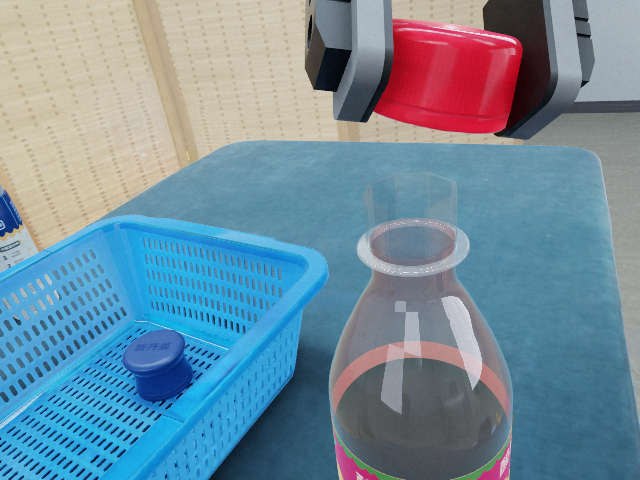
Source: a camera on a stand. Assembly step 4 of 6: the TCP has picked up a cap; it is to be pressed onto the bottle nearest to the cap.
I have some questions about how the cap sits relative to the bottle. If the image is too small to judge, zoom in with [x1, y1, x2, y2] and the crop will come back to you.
[240, 0, 570, 330]
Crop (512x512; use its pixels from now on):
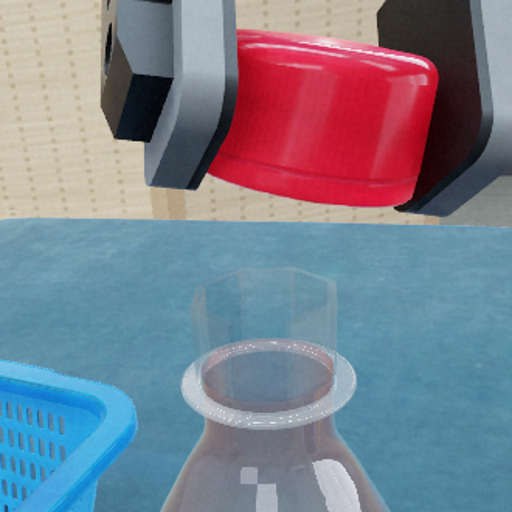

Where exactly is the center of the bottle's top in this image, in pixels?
[263, 294]

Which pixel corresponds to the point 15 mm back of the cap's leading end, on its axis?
[324, 65]

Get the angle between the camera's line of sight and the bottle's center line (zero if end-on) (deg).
66.3°

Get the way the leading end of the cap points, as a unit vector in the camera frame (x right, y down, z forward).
[-0.13, 0.88, 0.46]

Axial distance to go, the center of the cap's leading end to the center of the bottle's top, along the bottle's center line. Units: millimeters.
23 mm

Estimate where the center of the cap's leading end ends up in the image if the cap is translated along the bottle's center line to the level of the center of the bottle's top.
[299, 323]

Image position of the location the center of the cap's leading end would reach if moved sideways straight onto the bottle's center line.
[258, 159]

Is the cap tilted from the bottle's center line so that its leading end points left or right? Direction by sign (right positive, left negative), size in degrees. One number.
-14.2

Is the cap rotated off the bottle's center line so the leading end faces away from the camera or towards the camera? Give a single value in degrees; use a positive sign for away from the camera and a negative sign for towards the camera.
-3.8

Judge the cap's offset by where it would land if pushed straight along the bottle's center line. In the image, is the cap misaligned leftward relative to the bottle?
No

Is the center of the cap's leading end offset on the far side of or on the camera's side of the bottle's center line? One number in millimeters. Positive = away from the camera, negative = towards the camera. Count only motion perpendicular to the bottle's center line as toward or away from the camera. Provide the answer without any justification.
-12

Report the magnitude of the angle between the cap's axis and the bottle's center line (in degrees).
14.7°
